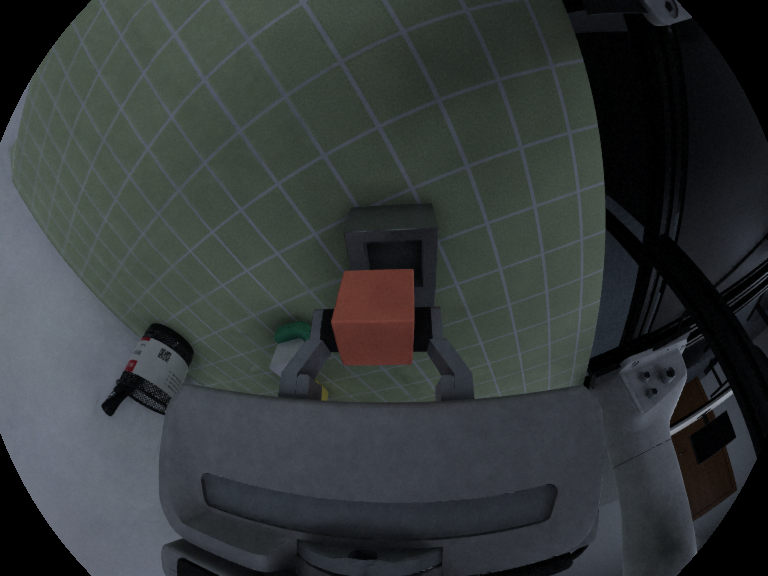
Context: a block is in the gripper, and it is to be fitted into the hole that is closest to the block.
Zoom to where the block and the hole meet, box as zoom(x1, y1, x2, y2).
zoom(250, 150, 460, 360)
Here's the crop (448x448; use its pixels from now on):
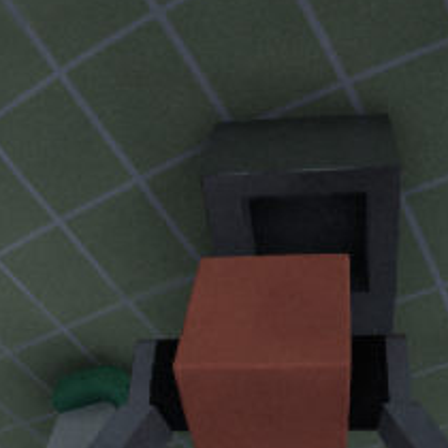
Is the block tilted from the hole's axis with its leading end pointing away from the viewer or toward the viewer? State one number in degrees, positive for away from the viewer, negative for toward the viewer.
-1
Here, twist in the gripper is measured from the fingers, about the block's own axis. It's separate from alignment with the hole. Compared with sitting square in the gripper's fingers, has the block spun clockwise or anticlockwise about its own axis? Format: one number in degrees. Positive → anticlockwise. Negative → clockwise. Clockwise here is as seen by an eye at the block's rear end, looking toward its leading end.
-1
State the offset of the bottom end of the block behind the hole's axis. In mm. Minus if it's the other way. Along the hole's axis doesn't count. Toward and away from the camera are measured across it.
-7.0
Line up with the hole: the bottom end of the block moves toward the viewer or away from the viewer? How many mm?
7.0 mm away
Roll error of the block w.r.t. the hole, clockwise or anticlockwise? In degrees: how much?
2 deg clockwise
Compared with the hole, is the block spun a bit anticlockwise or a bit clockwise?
clockwise
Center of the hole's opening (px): [308, 247]
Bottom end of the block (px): [277, 308]
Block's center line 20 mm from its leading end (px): [273, 370]
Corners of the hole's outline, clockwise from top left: [239, 197], [370, 191], [369, 291], [254, 295]
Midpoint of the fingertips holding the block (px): [272, 343]
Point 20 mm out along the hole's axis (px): [308, 291]
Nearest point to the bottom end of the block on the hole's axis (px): [308, 328]
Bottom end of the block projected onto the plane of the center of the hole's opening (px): [282, 227]
